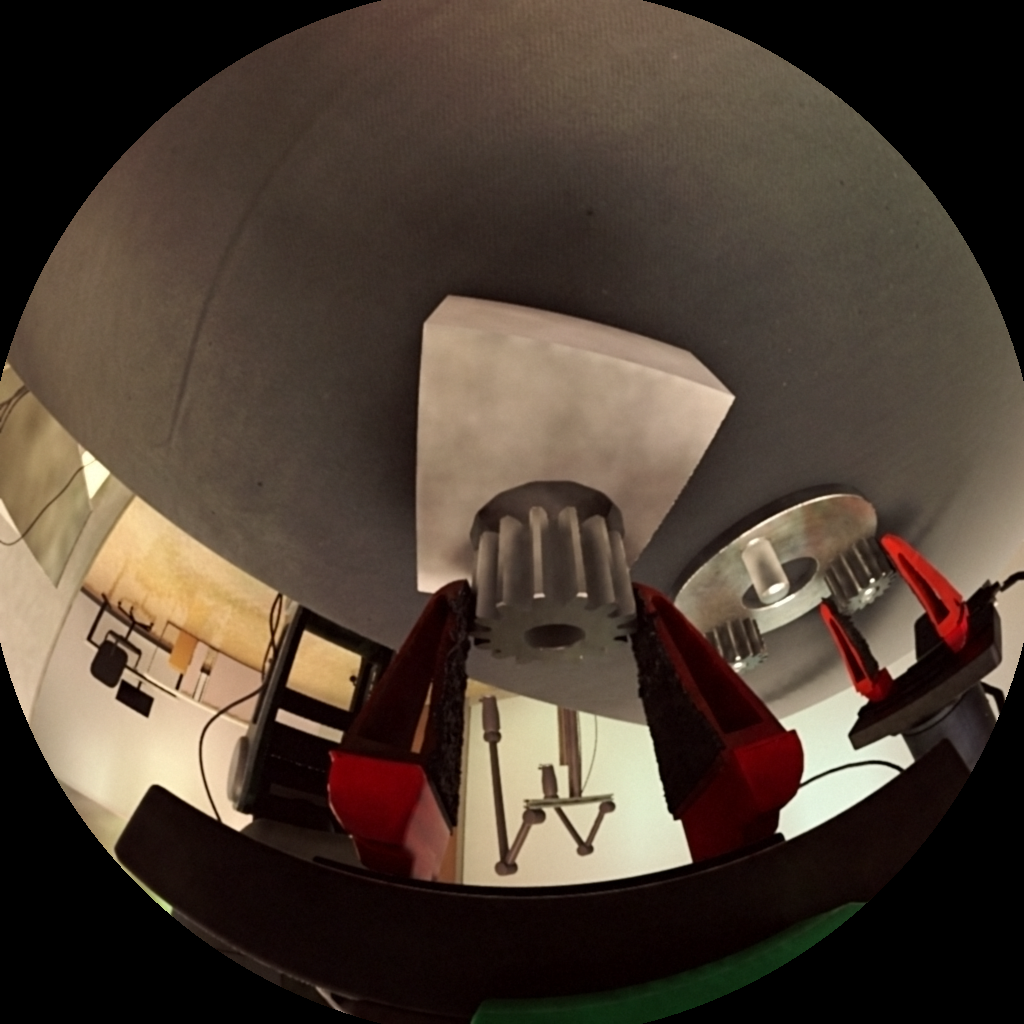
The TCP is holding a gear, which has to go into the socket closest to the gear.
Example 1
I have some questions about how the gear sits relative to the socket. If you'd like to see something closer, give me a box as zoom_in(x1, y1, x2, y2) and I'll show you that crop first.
zoom_in(420, 400, 700, 680)
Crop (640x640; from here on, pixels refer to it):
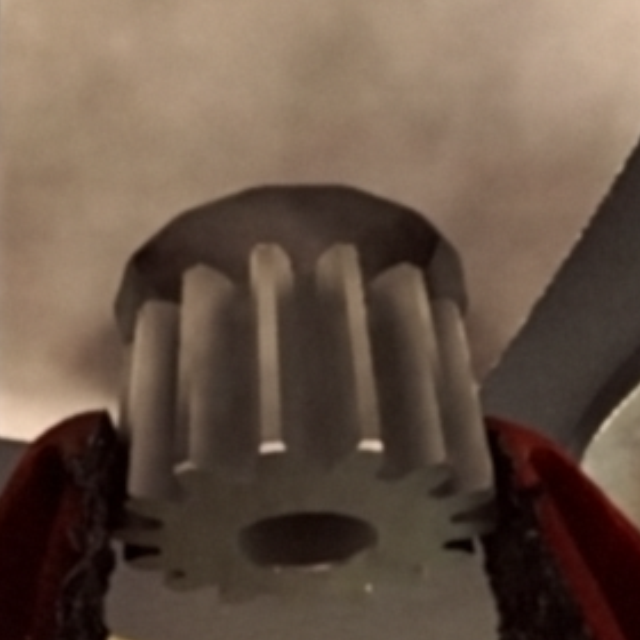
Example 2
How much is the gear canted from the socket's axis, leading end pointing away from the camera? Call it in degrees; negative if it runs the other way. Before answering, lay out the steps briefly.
If it were straight, the gear would be seen about 52° from end-on
It's seen about 53° from end-on
Its tail end leans 53 - 52 = 1° further from the camera, so its leading end points nearer to the camera
Answer: -1
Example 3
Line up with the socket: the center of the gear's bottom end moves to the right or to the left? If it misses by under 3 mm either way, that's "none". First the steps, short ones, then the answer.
Leading end at (295, 359), socket at (292, 319)
Gap along the axis ≈ 2.6 mm
Pushed straight in, it lands at (294, 342)
Its miss has a component of 0.1 px to the right
Scale that way ≈ 8.01 px/mm
Offset = 0.1 / 8.01 = 0.0 mm
Answer: none
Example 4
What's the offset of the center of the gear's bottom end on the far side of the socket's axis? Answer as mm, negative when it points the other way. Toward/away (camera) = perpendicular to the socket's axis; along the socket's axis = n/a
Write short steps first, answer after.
Leading end at (295, 359), socket at (292, 319)
Gap along the axis ≈ 2.6 mm
Pushed straight in, it lands at (294, 342)
Its miss has a component of 23.0 px further from the camera
Scale that way ≈ 5.1 px/mm
Offset = 23.0 / 5.1 = 4.5 mm
Answer: 4.5
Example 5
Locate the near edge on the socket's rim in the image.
(282, 183)
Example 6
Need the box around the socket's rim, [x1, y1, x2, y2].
[115, 184, 466, 418]
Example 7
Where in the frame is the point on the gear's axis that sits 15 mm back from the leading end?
(301, 463)
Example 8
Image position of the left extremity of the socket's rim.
(117, 331)
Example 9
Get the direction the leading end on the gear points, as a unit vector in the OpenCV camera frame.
[0.02, -0.72, 0.69]
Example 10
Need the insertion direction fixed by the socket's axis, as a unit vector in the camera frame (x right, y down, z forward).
[0.01, -0.71, 0.71]
